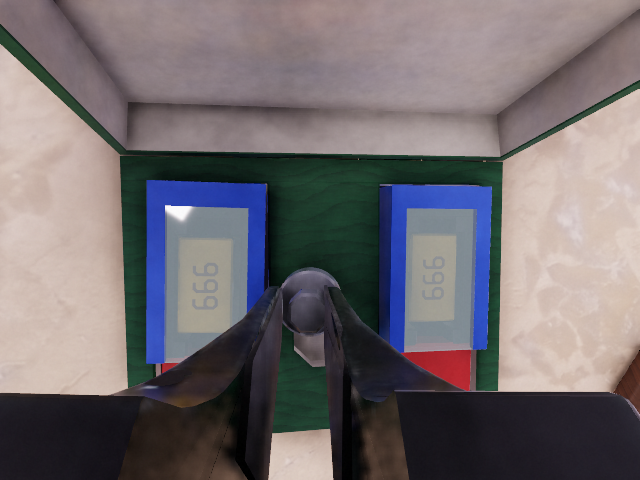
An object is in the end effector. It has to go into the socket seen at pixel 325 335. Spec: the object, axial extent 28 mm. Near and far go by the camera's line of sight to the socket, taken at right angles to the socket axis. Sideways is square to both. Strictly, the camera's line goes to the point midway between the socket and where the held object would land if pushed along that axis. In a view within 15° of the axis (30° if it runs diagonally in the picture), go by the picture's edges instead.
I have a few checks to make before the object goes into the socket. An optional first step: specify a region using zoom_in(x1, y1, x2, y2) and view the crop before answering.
zoom_in(170, 190, 400, 420)
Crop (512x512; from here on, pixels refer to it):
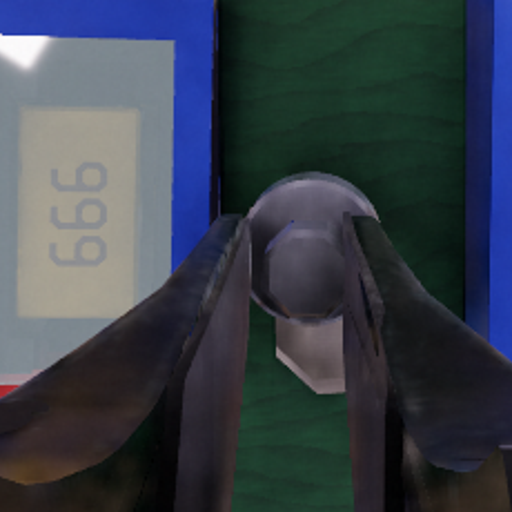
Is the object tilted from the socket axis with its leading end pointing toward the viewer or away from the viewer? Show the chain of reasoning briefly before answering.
Leading end at (312, 240)
20 mm back along its center line: (309, 264)
If it were straight, that would be at (327, 264)
The difference has a component of 8.6 px toward the viewer
At about 5.9 px/mm, that's 8.6 / 5.9 = 1.5 mm
Its tail end leans asin(1.5 / 20) = 4° that way, so its leading end points away from the viewer
Answer: away
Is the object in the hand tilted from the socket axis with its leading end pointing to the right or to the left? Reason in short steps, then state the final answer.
Leading end at (312, 240)
20 mm back along its center line: (309, 264)
If it were straight, that would be at (327, 264)
The difference has a component of 15.2 px to the left
At about 6.07 px/mm, that's 15.2 / 6.07 = 2.5 mm
Its tail end leans asin(2.5 / 20) = 7° that way, so its leading end points to the right
Answer: right
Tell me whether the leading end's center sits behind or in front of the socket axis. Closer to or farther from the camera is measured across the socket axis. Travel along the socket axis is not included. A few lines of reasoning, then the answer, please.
Leading end at (312, 240), socket at (346, 324)
Gap along the axis ≈ 12.6 mm
Pushed straight in, it lands at (305, 227)
Its miss has a component of 104.8 px toward the viewer
Scale that way ≈ 4.78 px/mm
Offset = 104.8 / 4.78 = 21.9 mm
Answer: in front
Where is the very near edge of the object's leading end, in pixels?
(279, 179)
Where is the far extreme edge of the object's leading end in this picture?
(345, 300)
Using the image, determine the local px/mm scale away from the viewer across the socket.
4.7
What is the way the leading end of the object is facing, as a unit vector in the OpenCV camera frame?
[0.00, -0.05, 1.00]
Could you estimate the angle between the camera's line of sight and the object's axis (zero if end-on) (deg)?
11
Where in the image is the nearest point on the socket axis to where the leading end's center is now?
(356, 344)
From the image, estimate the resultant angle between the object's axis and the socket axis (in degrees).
8
